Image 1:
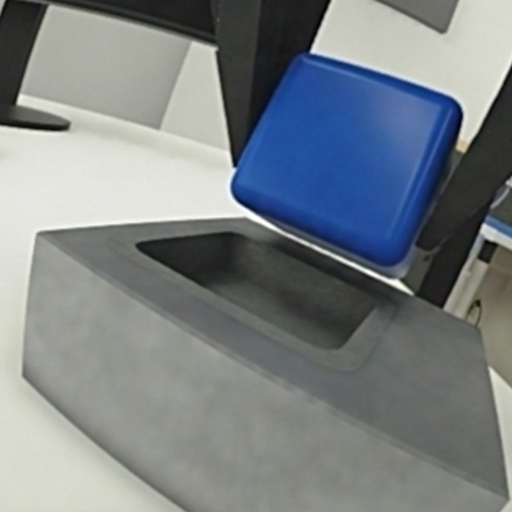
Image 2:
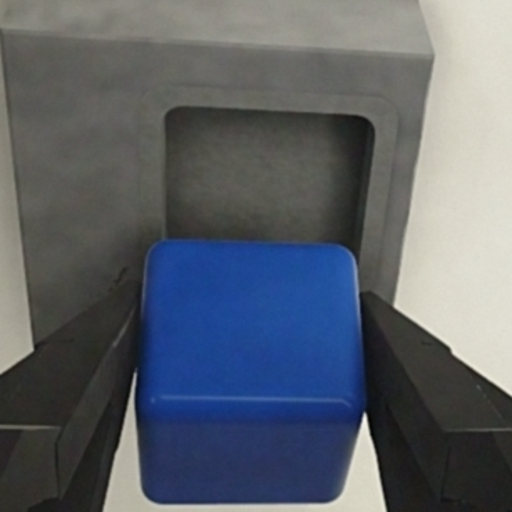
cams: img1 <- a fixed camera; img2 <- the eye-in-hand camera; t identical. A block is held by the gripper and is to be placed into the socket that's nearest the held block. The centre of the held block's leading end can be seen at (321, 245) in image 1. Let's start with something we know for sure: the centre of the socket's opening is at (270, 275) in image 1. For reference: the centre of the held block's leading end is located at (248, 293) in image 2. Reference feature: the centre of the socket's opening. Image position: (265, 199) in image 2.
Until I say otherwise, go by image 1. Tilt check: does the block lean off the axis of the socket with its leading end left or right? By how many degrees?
left, 3°
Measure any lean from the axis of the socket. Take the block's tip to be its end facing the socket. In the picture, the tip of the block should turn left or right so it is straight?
right
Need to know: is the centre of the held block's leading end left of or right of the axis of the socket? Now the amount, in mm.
right, 8 mm
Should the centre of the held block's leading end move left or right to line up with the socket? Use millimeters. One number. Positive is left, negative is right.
8
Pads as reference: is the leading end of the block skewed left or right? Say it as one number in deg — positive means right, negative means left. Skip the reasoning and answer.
0
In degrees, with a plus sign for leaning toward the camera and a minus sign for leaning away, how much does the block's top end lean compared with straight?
-14°
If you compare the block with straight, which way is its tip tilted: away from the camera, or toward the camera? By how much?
Toward the camera, 14 degrees
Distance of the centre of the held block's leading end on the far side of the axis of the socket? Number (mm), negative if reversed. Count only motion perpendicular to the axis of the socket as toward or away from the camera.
19
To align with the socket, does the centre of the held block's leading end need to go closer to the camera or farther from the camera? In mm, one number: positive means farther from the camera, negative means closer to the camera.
-19
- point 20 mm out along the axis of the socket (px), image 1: (305, 181)
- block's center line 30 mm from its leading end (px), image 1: (371, 137)
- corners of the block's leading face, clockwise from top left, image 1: (222, 196), (392, 270), (397, 284), (277, 230)
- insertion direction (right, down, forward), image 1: [-0.36, 0.89, 0.29]
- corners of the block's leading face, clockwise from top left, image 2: (152, 232), (350, 239), (330, 345), (156, 342)
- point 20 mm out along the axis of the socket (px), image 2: (266, 259)
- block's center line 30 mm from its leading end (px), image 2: (248, 420)
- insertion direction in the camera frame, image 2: [-0.08, -0.59, 0.80]
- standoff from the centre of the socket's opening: 6 mm
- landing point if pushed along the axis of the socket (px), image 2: (248, 276)
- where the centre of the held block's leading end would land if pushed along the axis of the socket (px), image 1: (312, 268)
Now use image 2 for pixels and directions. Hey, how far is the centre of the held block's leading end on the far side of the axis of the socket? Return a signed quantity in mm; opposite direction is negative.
20
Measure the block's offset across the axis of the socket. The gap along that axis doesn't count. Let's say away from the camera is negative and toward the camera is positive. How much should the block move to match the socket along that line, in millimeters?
+20 mm
